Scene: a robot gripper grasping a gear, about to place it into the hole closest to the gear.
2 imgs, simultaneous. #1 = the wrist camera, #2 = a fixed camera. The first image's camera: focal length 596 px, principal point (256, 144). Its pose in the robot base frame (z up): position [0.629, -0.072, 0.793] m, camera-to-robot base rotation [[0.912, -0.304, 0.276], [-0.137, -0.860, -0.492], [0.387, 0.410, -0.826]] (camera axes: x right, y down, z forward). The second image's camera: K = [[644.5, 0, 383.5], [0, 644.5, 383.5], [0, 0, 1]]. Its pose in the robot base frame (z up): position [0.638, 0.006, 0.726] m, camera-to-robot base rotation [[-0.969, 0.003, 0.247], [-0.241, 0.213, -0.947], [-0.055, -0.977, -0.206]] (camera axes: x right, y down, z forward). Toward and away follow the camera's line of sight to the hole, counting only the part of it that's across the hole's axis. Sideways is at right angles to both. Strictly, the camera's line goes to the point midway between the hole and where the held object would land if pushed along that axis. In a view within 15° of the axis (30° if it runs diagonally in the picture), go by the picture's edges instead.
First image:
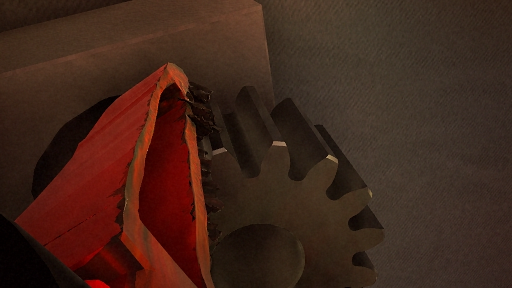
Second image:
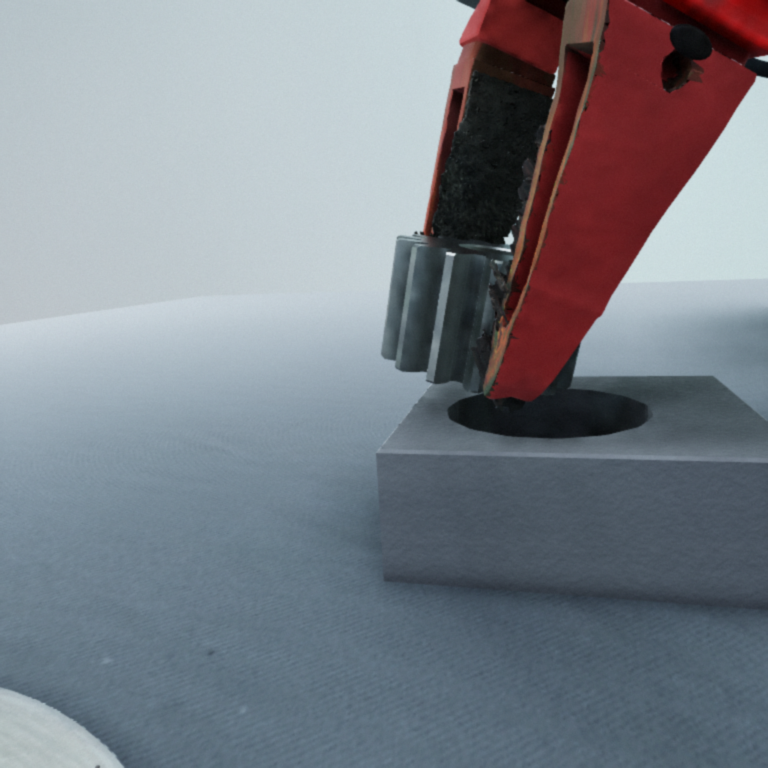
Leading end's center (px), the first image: (232, 188)
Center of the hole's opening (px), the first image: (144, 192)
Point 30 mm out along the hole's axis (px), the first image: (188, 281)
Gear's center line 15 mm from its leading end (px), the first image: (245, 230)
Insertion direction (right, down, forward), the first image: [-0.39, -0.41, 0.83]
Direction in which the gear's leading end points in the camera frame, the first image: [-0.18, -0.41, 0.89]
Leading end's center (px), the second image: (474, 364)
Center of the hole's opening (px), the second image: (545, 409)
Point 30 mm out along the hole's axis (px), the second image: (545, 272)
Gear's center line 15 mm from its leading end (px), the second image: (486, 298)
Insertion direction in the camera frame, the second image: [0.06, 0.98, 0.21]
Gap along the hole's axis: 10.4 mm
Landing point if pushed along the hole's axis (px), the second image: (475, 409)
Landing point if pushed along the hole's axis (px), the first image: (215, 164)

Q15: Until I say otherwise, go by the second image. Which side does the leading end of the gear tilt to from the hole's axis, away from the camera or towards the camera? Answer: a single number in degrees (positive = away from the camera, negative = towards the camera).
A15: 4

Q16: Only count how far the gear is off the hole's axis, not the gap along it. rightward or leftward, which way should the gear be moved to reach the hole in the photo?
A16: rightward

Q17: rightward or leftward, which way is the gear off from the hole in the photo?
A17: leftward

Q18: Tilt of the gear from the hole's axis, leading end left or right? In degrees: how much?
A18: 12 deg left
